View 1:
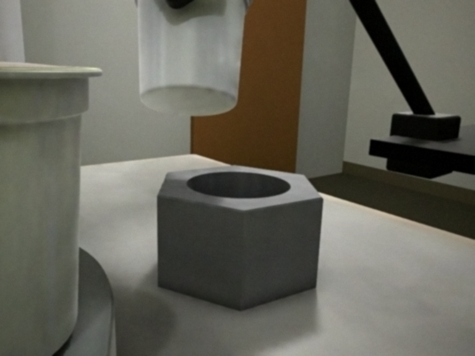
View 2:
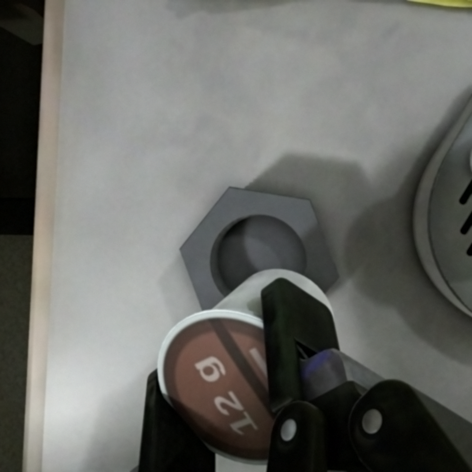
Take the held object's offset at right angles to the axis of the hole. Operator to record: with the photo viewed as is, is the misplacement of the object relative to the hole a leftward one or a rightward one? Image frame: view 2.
Rightward
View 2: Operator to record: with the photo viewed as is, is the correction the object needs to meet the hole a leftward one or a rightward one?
Leftward
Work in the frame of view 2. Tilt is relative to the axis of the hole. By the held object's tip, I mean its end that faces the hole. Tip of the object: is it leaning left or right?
Right.
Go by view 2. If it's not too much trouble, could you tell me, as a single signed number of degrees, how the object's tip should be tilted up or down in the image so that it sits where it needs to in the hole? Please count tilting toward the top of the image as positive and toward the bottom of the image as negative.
-17°
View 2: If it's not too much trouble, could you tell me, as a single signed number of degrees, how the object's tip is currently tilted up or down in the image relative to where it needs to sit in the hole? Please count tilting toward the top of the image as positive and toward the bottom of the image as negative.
+17°
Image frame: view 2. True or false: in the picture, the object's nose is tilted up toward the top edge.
True
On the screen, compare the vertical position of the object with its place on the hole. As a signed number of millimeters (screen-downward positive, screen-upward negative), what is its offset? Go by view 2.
+16 mm
